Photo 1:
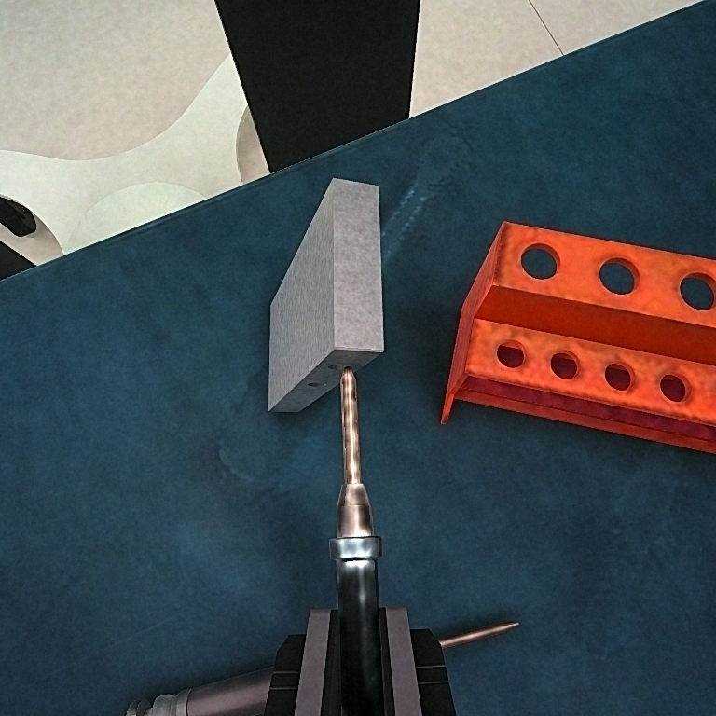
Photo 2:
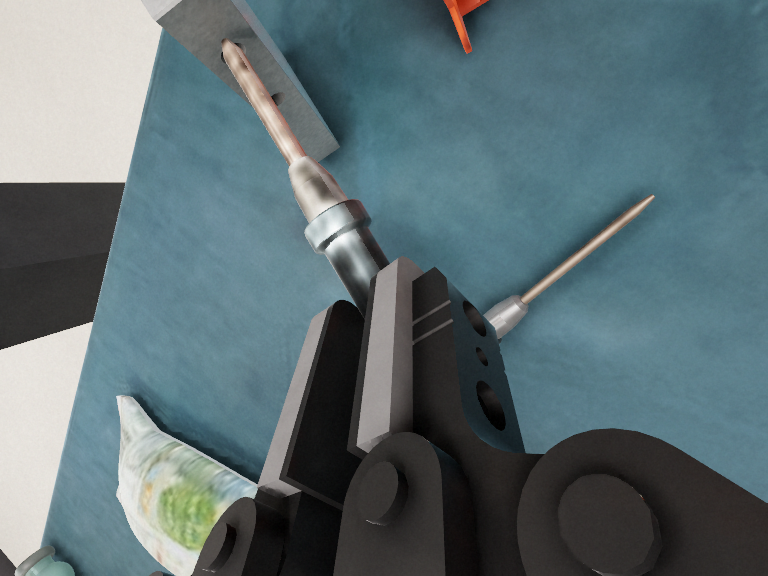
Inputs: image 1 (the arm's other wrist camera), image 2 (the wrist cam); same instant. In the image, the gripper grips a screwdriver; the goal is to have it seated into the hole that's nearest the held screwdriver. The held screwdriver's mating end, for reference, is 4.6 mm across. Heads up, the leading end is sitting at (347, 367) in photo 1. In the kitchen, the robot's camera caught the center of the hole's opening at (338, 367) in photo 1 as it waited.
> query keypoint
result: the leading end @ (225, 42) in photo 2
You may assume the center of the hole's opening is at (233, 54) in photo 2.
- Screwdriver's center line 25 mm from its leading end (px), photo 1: (351, 451)
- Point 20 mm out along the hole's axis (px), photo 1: (339, 432)
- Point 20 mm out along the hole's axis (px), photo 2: (277, 123)
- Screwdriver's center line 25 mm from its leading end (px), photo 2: (280, 131)
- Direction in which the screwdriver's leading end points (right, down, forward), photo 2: [-0.52, -0.85, 0.09]
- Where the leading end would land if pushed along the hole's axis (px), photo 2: (221, 35)
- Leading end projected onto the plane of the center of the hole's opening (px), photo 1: (347, 362)
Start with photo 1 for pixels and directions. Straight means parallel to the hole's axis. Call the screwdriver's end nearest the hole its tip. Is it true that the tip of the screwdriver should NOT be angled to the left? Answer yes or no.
yes
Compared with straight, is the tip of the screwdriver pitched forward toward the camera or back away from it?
The tip is pitched back away from the camera.
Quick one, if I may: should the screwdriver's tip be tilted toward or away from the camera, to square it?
Toward
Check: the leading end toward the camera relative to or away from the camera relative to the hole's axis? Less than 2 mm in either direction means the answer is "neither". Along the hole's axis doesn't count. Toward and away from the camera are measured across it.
Toward
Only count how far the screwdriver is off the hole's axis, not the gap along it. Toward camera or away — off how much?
6.3 mm toward the camera.
